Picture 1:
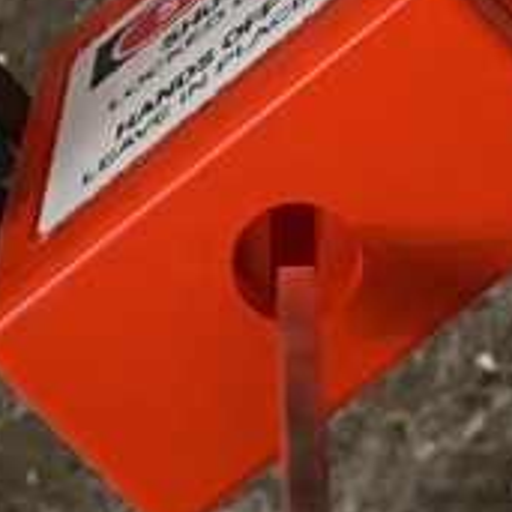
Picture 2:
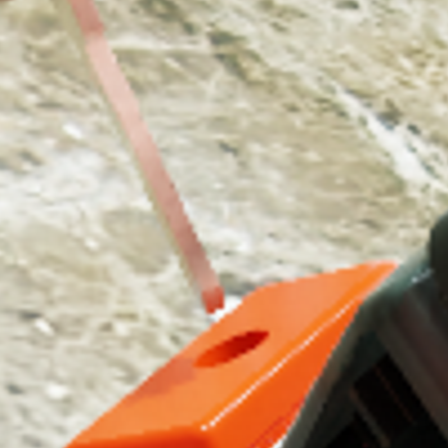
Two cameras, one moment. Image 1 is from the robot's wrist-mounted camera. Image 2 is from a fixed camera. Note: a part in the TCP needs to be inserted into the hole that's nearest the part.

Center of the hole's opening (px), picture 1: (297, 263)
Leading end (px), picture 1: (295, 294)
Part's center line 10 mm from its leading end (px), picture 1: (300, 390)
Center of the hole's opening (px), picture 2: (231, 349)
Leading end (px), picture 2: (216, 309)
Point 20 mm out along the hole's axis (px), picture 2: (148, 168)
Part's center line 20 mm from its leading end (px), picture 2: (130, 126)
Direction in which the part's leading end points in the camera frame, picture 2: [0.39, 0.87, 0.31]
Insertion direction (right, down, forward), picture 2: [0.38, 0.86, 0.34]
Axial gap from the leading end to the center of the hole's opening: 4.4 mm
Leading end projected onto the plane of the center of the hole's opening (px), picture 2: (233, 348)
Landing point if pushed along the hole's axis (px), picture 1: (293, 259)
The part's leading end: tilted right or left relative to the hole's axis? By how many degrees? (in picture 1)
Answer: 0°
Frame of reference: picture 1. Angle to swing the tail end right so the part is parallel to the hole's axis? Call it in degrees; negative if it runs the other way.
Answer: 0
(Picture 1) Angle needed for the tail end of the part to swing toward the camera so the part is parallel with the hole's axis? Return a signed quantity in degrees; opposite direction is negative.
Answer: 2
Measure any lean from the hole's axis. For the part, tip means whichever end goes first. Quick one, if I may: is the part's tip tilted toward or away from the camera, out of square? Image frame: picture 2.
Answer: Toward
